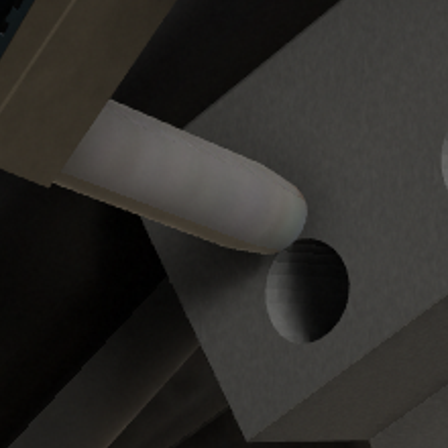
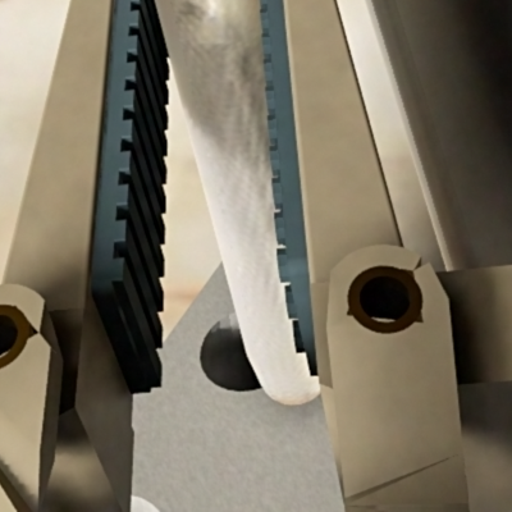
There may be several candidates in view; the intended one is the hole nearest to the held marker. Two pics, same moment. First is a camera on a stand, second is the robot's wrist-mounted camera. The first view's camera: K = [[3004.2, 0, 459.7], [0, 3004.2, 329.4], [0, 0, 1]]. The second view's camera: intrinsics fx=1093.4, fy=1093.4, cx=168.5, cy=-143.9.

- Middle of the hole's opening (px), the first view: (306, 291)
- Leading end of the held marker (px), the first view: (277, 219)
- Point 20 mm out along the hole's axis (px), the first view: (237, 288)
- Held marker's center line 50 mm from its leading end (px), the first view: (120, 159)
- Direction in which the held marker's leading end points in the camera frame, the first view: [0.45, 0.16, 0.88]
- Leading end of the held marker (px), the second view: (293, 372)
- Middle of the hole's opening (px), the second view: (245, 349)
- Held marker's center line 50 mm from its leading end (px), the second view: (252, 189)
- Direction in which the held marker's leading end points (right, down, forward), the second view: [0.19, 0.82, 0.54]
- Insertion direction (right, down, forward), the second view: [0.16, 0.90, 0.40]
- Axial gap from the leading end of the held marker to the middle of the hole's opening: 3.8 mm
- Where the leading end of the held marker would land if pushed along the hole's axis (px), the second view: (296, 387)
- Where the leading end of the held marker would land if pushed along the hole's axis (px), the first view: (290, 220)

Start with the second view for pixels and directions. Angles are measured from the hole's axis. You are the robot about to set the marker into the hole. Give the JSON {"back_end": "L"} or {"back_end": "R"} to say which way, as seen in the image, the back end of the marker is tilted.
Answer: {"back_end": "L"}

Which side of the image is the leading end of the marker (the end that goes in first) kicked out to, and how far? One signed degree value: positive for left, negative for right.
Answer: -2°

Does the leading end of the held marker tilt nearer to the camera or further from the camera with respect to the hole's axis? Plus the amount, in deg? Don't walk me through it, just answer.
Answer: Further, 9 degrees

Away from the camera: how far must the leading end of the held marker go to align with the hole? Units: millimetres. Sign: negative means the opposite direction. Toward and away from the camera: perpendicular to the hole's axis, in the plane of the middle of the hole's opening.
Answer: 10.1

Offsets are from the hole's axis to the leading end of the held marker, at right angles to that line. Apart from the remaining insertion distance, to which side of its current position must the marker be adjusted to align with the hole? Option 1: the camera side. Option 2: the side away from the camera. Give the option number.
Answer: 2

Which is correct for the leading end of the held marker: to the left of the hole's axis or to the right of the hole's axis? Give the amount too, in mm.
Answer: Right, 8.1 mm

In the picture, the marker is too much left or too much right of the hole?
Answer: Too much right

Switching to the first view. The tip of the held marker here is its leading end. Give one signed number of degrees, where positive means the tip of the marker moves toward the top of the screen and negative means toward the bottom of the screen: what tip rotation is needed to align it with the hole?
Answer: 8

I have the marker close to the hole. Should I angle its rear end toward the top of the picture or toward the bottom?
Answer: Bottom
